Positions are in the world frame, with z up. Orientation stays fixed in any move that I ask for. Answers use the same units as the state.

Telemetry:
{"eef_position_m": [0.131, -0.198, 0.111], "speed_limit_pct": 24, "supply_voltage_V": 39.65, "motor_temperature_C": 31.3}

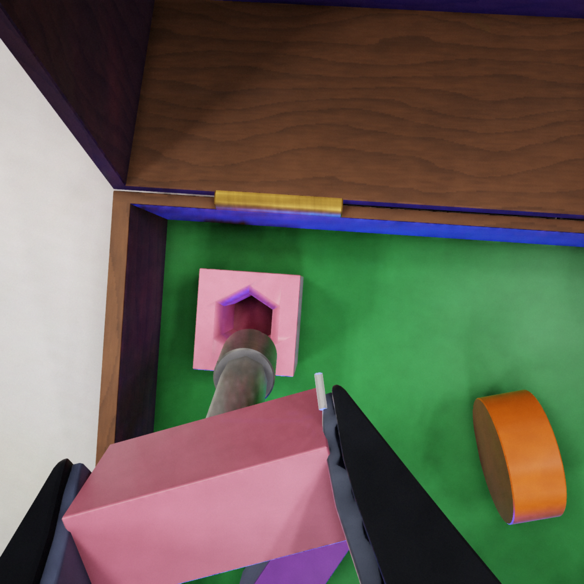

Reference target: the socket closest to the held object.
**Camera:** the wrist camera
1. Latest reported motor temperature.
31.3 C
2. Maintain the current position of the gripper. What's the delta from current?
[0.000, 0.000, 0.000]
